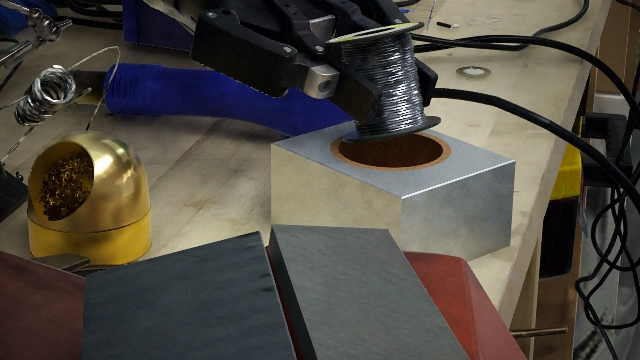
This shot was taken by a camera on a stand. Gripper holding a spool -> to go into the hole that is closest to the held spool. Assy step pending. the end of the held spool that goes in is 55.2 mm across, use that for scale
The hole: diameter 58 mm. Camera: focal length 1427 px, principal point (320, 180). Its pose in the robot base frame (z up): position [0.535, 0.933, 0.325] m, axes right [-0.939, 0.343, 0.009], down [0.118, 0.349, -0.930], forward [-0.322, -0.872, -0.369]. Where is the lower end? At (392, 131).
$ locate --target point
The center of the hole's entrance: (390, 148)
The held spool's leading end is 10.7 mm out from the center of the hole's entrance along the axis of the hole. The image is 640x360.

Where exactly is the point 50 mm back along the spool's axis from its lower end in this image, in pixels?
(374, 41)

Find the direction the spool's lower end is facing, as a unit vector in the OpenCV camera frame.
[0.20, 0.97, 0.16]

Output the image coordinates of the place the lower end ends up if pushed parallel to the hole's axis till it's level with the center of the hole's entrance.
(391, 149)

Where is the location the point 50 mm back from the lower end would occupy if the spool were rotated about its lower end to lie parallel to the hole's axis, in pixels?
(394, 43)

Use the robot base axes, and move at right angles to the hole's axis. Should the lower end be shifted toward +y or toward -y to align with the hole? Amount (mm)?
-y, 0.8 mm

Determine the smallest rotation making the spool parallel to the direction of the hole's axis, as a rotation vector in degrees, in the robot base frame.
[-15, -7, 0]

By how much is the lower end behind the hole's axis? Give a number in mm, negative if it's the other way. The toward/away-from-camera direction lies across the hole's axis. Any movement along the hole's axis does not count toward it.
-0.6

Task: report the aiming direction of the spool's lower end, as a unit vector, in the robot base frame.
[-0.12, 0.26, -0.96]

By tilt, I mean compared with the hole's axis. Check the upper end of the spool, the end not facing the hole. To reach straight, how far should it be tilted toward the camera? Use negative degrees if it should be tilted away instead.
11°

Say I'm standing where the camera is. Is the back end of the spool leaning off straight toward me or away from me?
Away

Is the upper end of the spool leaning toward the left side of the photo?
Yes

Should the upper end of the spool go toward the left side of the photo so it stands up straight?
No

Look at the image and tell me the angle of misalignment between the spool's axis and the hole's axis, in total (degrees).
17°
